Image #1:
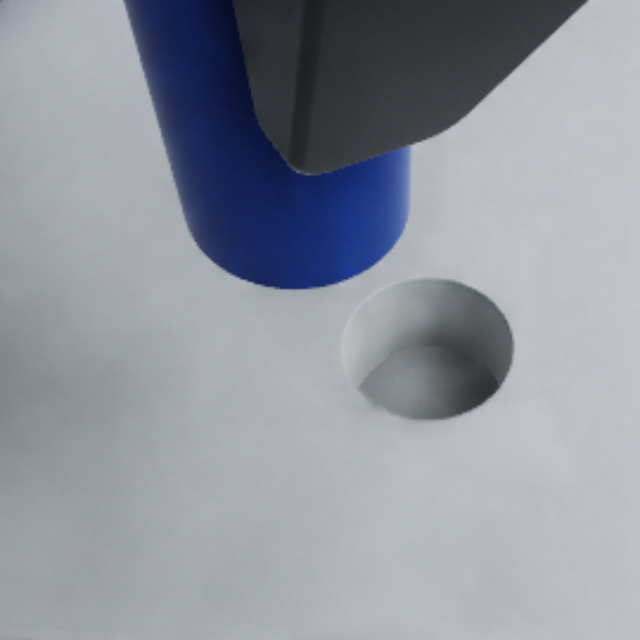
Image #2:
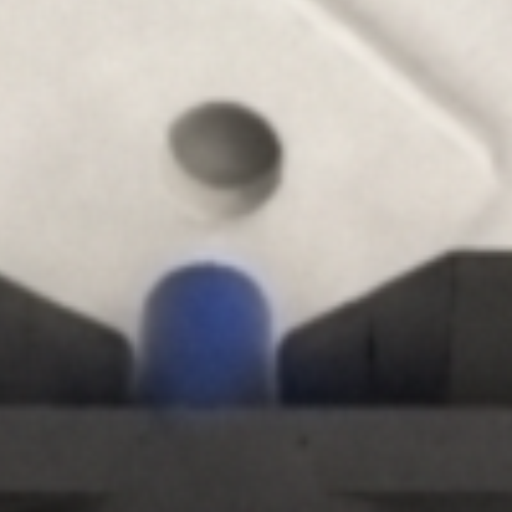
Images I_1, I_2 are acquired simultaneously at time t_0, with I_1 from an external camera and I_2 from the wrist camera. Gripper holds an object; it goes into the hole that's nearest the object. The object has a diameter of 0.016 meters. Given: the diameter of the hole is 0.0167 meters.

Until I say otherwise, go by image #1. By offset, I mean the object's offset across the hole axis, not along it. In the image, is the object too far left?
Yes
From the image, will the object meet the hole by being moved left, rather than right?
No
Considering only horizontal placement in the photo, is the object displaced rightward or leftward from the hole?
It's displaced leftward.
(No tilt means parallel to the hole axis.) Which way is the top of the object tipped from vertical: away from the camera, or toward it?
toward
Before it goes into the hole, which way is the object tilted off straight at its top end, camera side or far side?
Camera side
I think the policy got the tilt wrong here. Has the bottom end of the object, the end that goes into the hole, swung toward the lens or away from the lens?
away
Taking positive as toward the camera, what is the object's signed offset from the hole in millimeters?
+5.2 mm
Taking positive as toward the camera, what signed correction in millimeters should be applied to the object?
-5.2 mm
